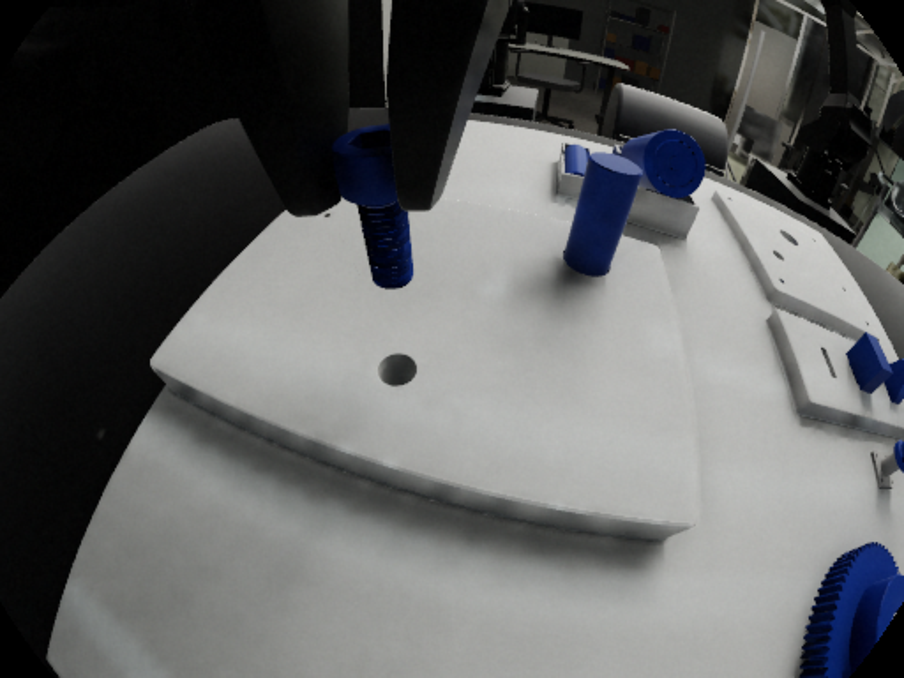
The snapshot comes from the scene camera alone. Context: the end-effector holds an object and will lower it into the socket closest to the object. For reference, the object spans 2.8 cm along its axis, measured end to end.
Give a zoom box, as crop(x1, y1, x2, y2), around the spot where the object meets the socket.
crop(230, 130, 570, 470)
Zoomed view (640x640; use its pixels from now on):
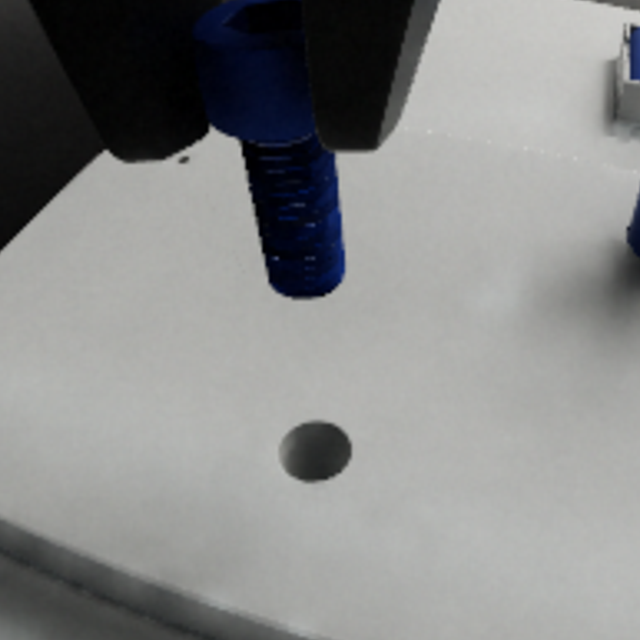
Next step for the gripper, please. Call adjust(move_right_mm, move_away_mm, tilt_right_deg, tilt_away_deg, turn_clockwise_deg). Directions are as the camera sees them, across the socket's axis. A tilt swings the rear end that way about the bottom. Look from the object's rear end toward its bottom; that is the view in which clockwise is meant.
adjust(-2.0, -4.9, 2, 4, 0)
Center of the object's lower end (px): [307, 274]
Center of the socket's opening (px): [314, 450]
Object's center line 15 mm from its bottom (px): [289, 153]
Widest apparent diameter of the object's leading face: 78 px
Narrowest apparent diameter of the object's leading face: 54 px
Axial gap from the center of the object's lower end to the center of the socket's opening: 2.37 cm
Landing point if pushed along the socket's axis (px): [325, 417]
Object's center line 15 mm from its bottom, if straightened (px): [294, 146]
